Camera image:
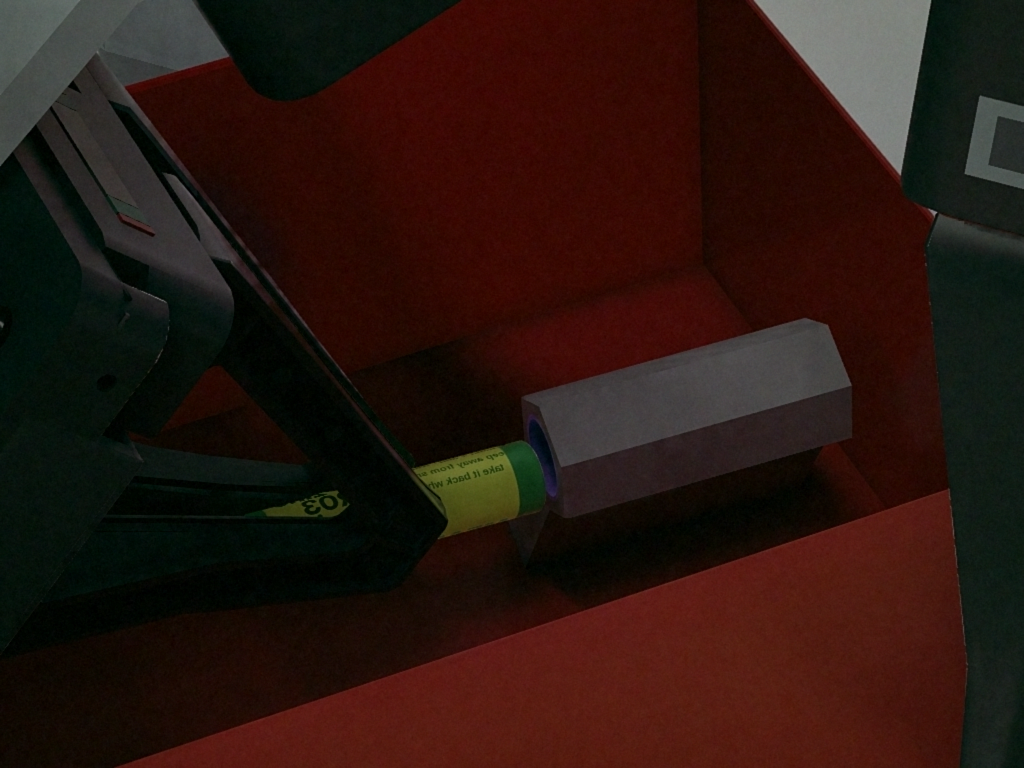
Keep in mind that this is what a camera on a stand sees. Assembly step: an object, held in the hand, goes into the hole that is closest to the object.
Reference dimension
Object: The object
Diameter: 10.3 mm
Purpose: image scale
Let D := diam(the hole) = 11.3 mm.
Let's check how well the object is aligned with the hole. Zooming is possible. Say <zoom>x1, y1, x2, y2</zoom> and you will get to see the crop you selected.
<zoom>400, 360, 620, 580</zoom>
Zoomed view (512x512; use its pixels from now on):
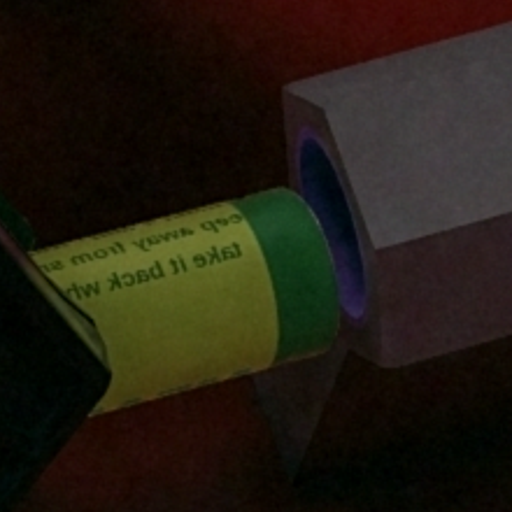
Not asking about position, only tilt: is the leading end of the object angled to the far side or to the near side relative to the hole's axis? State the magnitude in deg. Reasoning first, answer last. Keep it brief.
If it were straight, the object would be seen about 77° from end-on
It's seen about 70° from end-on
Its back end leans 77 - 70 = 7° to the near side, so its leading end points to the far side
Answer: 7° to the far side
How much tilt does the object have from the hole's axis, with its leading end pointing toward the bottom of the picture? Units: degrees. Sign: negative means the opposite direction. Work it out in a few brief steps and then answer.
Leading end at [324, 264]
10 mm back along its center line: [171, 304]
If it were straight, that would be at [167, 308]
The difference has a component of 2.4 px toward the top of the picture
At about 16.75 px/mm, that's 2.4 / 16.75 = 0.1 mm
Its back end leans asin(0.1 / 10) = 1° that way, so its leading end points toward the bottom of the picture
Answer: 1
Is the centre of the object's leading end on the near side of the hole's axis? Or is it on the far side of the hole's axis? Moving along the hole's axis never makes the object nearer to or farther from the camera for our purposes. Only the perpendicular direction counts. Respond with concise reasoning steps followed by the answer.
Leading end at [324, 264], hole at [332, 227]
Gap along the axis ≈ 1.5 mm
Pushed straight in, it lands at [348, 257]
Its miss has a component of 7.2 px to the near side
Scale that way ≈ 3.76 px/mm
Offset = 7.2 / 3.76 = 1.9 mm
Answer: near side
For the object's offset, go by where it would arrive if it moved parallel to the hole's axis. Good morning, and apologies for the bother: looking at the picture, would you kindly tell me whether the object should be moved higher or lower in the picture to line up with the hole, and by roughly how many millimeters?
Higher, by 2.0 mm
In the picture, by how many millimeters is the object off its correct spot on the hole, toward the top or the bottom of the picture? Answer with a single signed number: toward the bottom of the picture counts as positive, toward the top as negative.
+2.0 mm
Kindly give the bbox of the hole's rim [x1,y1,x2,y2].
[300, 137, 365, 317]
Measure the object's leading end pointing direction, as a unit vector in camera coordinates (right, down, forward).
[0.91, -0.23, 0.34]
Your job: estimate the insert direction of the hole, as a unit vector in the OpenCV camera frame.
[0.94, -0.26, 0.22]
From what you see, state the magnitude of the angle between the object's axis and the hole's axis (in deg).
7
